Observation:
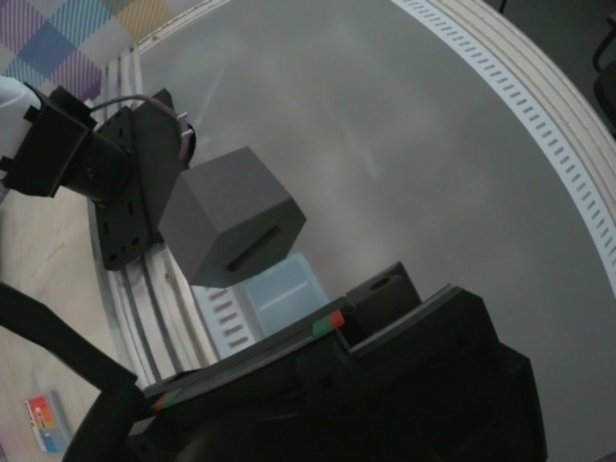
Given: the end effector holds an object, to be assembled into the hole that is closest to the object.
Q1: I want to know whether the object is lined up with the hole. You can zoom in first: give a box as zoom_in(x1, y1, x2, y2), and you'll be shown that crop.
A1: zoom_in(160, 190, 310, 340)
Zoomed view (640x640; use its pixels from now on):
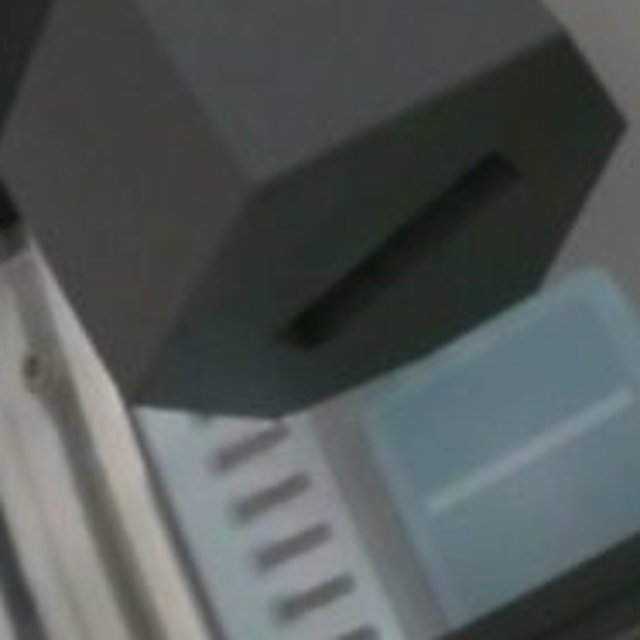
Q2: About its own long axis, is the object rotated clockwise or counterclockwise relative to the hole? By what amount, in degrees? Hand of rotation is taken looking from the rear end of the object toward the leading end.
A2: 3° clockwise
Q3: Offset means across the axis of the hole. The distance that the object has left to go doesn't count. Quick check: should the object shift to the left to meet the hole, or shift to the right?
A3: It should shift to the left.
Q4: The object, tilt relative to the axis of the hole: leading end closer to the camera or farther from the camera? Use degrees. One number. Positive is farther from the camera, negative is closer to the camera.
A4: 10
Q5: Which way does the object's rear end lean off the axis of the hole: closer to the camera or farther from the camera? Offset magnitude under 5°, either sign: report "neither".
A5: closer
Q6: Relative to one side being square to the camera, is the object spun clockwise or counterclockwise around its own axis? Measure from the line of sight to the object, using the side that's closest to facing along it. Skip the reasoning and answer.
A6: counterclockwise
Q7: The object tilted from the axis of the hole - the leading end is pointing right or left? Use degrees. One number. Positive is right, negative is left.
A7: 11
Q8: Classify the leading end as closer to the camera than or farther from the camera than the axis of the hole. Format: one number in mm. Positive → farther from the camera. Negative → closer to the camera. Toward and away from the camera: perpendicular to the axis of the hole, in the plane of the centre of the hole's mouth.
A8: -0.2
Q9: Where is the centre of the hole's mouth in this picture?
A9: (398, 256)
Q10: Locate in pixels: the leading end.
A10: (486, 344)
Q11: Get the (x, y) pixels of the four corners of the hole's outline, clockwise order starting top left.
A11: (267, 341), (493, 148), (524, 175), (315, 352)
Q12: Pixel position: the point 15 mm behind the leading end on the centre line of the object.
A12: (535, 443)
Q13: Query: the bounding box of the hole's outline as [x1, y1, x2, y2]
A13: [267, 148, 524, 352]
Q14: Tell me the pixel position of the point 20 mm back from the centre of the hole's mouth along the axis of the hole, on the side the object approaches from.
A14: (485, 374)
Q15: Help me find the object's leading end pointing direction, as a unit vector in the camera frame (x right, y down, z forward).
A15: [-0.45, -0.76, 0.48]
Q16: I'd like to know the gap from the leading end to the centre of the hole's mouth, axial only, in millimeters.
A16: 17.0
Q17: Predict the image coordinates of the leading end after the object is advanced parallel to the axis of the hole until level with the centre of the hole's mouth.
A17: (412, 245)
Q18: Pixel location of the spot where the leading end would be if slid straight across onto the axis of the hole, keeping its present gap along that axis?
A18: (472, 356)
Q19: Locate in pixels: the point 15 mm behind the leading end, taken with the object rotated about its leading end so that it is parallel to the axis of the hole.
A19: (557, 435)
